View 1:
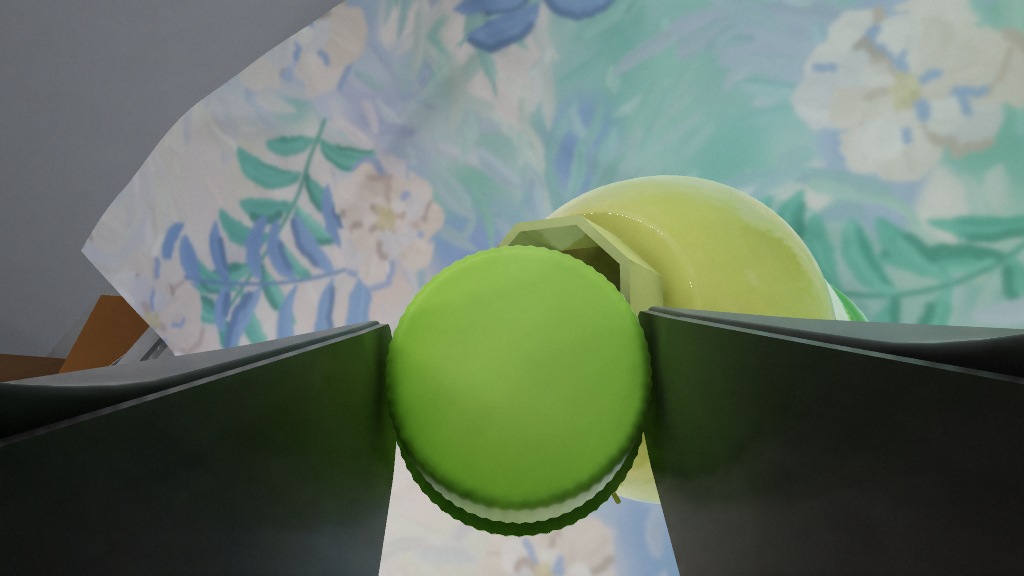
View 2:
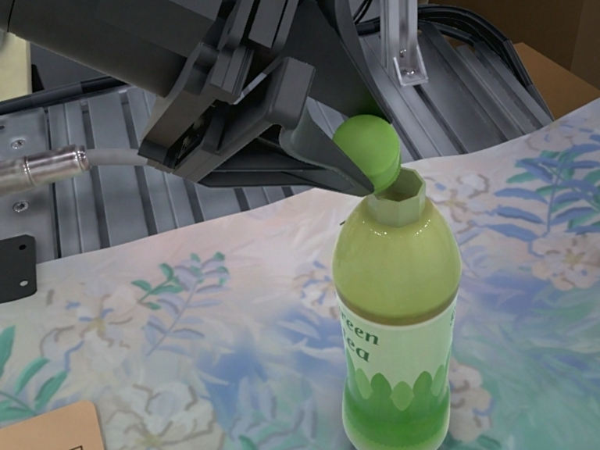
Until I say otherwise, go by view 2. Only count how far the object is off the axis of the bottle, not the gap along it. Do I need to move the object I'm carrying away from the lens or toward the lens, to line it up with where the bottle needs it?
I need to move it toward the lens.

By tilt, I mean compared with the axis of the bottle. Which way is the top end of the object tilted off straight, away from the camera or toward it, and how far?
Toward the camera, 28 degrees

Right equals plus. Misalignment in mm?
-14.3 mm

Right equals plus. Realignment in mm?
14.3 mm

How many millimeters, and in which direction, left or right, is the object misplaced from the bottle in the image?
14.3 mm, left
